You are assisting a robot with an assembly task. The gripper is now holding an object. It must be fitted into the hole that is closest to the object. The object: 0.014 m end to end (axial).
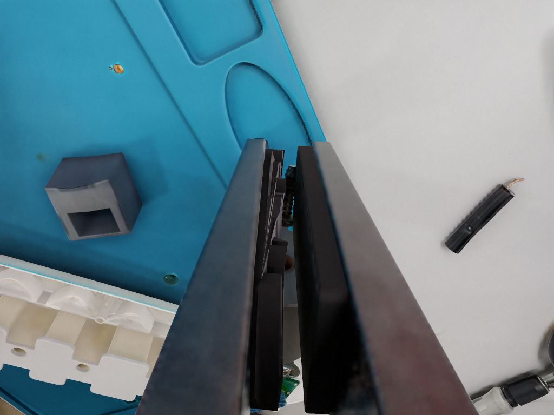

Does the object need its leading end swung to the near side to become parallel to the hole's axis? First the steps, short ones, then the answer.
If it were straight, the object would be seen about 54° from end-on
It's seen about 65° from end-on
Its rear end leans 65 - 54 = 11° to the far side, so its leading end points to the near side
Answer: No
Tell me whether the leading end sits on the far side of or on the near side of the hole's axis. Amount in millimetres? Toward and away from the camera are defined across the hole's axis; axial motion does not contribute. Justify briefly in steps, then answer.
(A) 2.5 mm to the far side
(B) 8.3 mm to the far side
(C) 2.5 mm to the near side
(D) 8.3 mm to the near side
Leading end at (283, 224), hole at (278, 261)
Gap along the axis ≈ 8.8 mm
Pushed straight in, it lands at (277, 254)
Its miss has a component of 7.1 px to the far side
Scale that way ≈ 2.84 px/mm
Offset = 7.1 / 2.84 = 2.5 mm
Answer: A
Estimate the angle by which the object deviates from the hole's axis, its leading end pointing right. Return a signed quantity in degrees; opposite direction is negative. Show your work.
Leading end at (283, 224)
10 mm back along its center line: (291, 182)
If it were straight, that would be at (291, 186)
The difference has a component of 1.3 px left
At about 4.77 px/mm, that's 1.3 / 4.77 = 0.3 mm
Its rear end leans asin(0.3 / 10) = 2° that way, so its leading end points right
Answer: 2
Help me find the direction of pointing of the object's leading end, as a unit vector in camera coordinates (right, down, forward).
[-0.14, 0.91, 0.39]
